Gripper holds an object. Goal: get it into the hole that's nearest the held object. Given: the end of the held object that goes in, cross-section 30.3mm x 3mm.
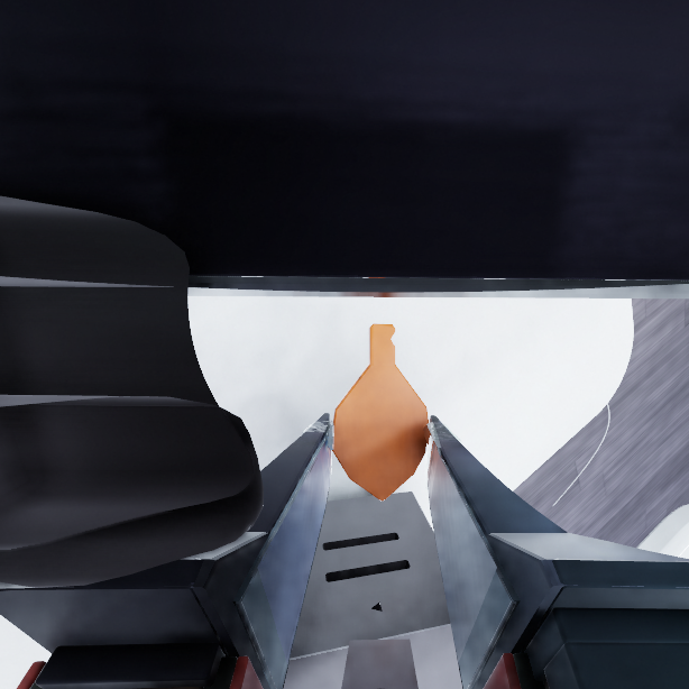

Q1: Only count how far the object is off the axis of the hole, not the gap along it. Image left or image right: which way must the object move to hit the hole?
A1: Image left

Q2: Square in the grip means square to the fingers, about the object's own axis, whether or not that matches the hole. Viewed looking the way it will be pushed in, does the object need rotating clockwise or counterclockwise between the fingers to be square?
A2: clockwise

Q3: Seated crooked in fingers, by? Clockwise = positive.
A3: -12°

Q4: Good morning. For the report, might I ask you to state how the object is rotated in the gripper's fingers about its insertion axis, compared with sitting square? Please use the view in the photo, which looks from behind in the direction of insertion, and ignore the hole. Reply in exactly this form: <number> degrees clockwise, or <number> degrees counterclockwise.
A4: 12 degrees counterclockwise

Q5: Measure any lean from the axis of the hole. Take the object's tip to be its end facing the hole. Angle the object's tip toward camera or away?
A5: away

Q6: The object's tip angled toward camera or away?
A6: toward

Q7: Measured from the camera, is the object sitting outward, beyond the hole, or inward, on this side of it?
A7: Inward
